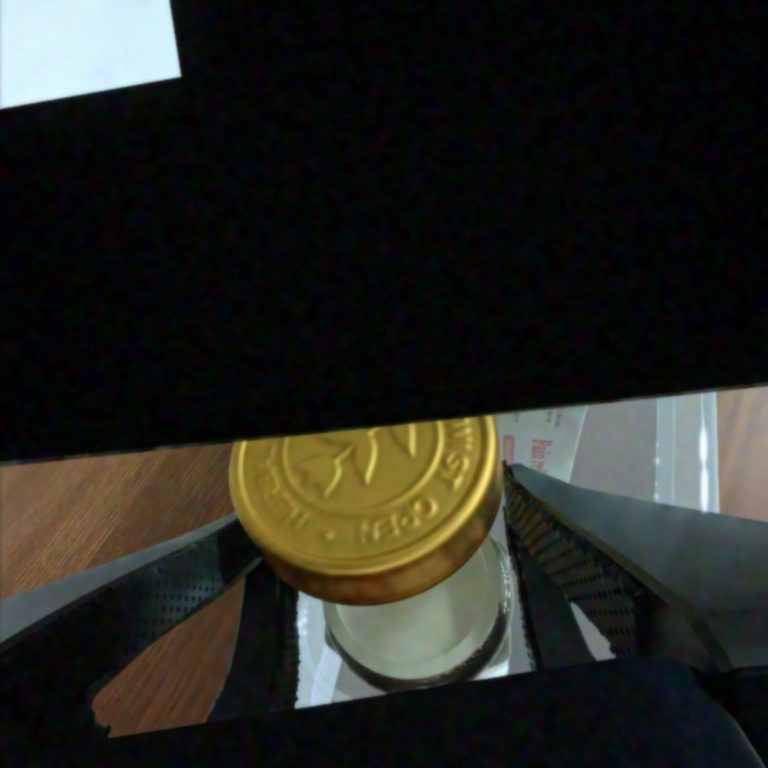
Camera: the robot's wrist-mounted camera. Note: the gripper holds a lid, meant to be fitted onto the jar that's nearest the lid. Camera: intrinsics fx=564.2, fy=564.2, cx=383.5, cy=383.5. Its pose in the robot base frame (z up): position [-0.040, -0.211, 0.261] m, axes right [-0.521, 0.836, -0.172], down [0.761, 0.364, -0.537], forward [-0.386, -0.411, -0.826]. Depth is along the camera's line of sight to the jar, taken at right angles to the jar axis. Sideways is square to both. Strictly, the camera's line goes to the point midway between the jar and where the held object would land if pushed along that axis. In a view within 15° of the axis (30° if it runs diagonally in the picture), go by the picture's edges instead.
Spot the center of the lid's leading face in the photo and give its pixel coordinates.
(372, 476)
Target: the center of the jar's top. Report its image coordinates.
(408, 577)
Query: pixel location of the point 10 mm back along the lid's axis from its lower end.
(359, 441)
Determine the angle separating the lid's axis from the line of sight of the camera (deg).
32.1°
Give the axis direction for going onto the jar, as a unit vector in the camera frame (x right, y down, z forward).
[0.17, 0.54, 0.83]
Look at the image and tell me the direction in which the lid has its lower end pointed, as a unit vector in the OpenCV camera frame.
[0.16, 0.63, 0.76]
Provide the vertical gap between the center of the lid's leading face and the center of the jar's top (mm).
31.5 mm
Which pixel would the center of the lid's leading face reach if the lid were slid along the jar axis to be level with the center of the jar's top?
(401, 538)
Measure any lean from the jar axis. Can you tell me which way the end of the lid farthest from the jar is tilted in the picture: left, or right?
Right
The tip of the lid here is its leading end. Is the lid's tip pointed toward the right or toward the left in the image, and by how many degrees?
Toward the left, 3.2°
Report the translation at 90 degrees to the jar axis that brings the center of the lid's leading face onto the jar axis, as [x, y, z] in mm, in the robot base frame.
[5.8, 5.2, 0.0]
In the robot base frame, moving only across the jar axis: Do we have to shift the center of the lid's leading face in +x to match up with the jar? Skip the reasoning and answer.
Yes
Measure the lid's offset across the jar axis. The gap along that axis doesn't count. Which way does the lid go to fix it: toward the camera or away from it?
Toward the camera, 7.5 mm.
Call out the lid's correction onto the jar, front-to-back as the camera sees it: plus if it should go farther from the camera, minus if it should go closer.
-7.5 mm
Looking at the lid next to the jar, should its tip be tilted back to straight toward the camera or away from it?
Its tip should be tilted back away from the camera.
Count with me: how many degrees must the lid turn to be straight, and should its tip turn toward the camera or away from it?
5.8 degrees, away from the camera.
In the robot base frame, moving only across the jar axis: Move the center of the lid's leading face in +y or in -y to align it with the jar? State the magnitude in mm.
+y, 5.2 mm
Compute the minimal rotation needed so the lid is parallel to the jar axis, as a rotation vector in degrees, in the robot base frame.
[-3, 6, 0]
